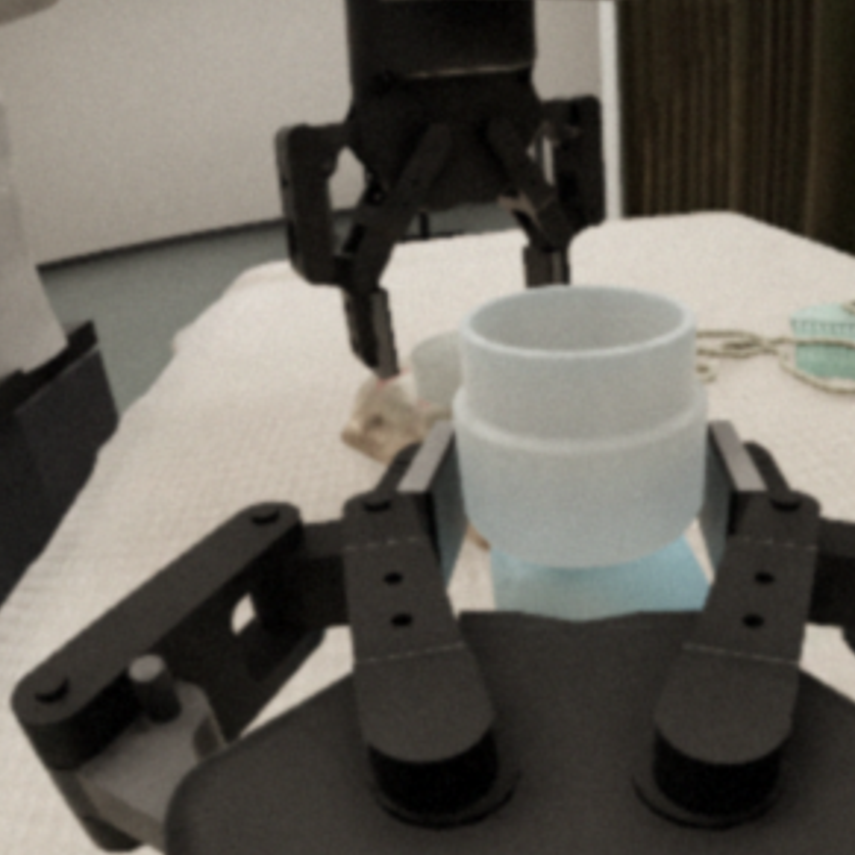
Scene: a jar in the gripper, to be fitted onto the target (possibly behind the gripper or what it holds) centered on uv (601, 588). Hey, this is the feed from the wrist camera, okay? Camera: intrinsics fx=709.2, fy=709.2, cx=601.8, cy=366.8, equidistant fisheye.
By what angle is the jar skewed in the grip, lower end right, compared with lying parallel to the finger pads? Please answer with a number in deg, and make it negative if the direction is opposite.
1.5

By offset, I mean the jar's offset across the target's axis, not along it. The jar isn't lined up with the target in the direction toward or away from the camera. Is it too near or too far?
Too near

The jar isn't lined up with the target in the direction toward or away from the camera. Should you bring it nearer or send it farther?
Farther

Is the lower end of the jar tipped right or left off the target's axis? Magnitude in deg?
1.2° left

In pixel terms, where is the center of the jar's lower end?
(583, 499)

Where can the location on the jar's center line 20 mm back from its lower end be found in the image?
(580, 414)

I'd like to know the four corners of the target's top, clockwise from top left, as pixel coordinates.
(489, 543), (676, 517), (737, 637), (502, 676)

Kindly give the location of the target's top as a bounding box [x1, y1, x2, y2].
[489, 517, 737, 676]

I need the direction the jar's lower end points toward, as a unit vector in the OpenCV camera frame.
[0.02, 0.93, 0.36]

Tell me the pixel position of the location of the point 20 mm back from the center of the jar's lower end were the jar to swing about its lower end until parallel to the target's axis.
(578, 414)
